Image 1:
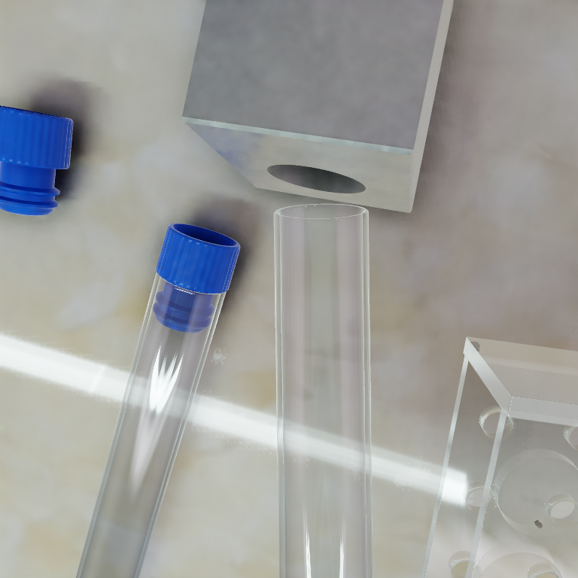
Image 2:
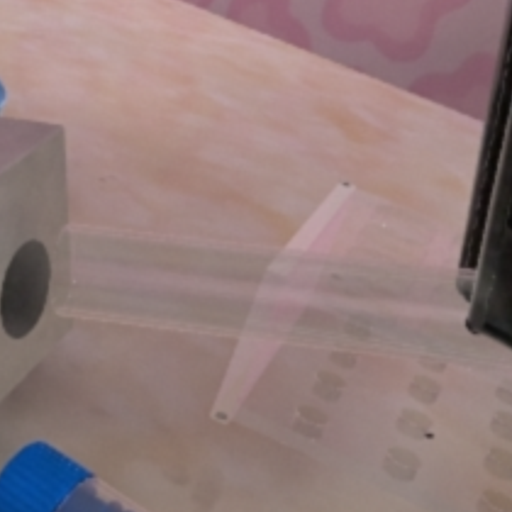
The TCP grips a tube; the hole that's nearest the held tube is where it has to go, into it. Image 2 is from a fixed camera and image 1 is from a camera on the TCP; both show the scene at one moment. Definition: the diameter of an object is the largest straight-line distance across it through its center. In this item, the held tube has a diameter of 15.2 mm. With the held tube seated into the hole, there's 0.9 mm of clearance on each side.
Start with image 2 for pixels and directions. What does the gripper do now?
Tilt the tube's back end 5° toward the bottom of the picture and 11° nearer to the camera, pivoting on its leading end. Move the tube 5 mm toward the bottom of the picture. Then guide it straight in.
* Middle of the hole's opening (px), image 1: [316, 179]
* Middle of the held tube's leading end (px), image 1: [320, 211]
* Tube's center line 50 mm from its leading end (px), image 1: [325, 526]
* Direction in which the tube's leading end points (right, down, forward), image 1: [-0.01, -1.00, 0.03]
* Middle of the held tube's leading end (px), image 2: [63, 269]
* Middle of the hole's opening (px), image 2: [26, 289]
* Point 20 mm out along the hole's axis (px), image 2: [135, 313]
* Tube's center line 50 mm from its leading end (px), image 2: [376, 307]
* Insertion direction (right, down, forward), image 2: [-0.89, -0.19, 0.42]
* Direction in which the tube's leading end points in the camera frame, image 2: [-0.96, -0.12, 0.24]
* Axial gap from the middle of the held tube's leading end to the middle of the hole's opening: 6 mm
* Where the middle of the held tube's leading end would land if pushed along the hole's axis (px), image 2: [32, 262]
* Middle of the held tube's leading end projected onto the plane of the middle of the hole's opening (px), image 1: [328, 176]
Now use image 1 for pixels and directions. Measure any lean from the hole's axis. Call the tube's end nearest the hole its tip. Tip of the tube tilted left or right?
Left
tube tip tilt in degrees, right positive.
-12
